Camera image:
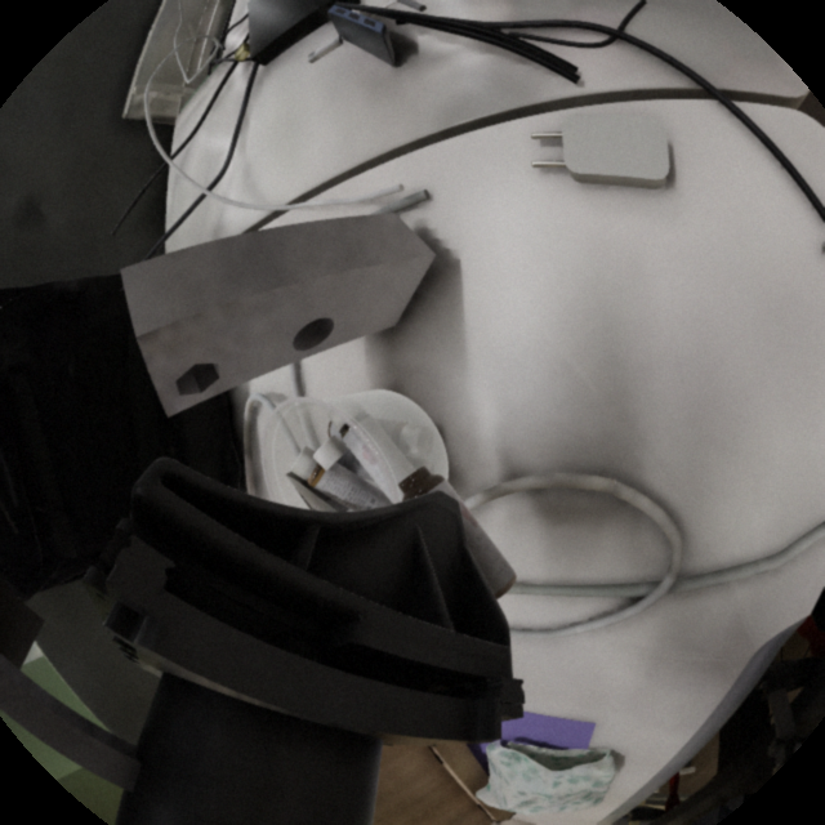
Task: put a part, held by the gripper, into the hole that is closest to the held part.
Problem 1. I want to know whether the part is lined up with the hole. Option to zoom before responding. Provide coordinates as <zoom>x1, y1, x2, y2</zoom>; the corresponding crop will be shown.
<zoom>160, 190, 630, 660</zoom>
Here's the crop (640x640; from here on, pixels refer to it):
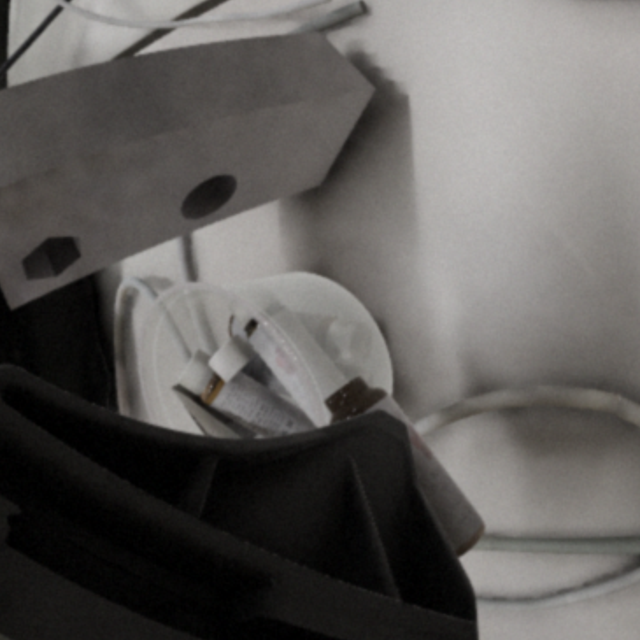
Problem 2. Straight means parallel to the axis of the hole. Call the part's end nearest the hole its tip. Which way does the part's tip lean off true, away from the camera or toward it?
Away
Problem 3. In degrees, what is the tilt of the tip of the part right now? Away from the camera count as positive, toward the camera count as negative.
+1.8°
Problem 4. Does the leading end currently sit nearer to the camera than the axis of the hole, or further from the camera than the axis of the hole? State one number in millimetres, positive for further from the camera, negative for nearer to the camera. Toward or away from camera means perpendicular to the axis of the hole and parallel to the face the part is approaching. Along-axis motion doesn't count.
2.7
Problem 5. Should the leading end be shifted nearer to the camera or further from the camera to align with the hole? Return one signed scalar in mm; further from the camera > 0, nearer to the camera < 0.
-2.7
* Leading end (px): [342, 388]
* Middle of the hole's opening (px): [209, 197]
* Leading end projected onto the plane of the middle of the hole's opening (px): [211, 200]
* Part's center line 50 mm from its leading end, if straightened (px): [426, 502]
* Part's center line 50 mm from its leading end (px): [427, 503]
